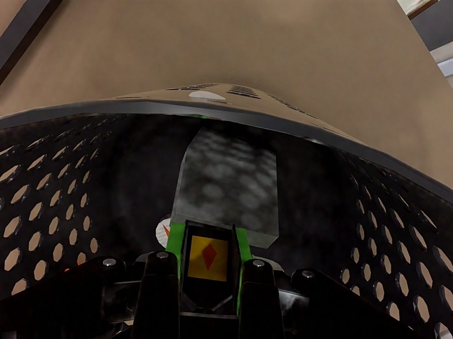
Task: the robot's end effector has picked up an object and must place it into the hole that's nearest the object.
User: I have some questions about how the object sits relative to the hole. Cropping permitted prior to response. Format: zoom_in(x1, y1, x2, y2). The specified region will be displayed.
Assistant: zoom_in(120, 149, 310, 339)
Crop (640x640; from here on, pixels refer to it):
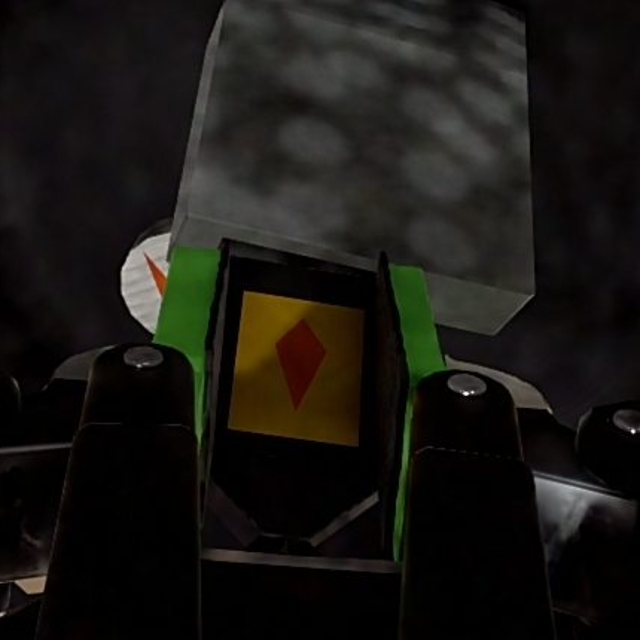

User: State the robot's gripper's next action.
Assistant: Twist the object 5° clockwise, as seen from its tail end. Shift the object 14.3 mm farther from the camera. Then guide it straight in.

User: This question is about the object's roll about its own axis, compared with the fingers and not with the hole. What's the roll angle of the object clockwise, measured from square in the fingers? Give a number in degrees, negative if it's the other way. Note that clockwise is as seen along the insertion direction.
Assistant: 8

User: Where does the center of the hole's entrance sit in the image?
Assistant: [305, 270]

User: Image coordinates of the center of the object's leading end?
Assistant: [302, 279]

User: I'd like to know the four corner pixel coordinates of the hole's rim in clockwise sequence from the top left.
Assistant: [222, 236], [401, 278], [382, 302], [209, 263]

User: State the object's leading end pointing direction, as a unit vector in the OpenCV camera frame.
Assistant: [0.04, -0.76, 0.65]

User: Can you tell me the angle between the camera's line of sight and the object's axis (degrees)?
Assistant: 60

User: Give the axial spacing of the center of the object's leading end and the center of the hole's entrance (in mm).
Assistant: 9.6

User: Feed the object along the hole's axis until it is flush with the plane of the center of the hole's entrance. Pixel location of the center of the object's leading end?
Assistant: [307, 227]

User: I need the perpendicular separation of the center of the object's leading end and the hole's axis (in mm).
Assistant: 14.3
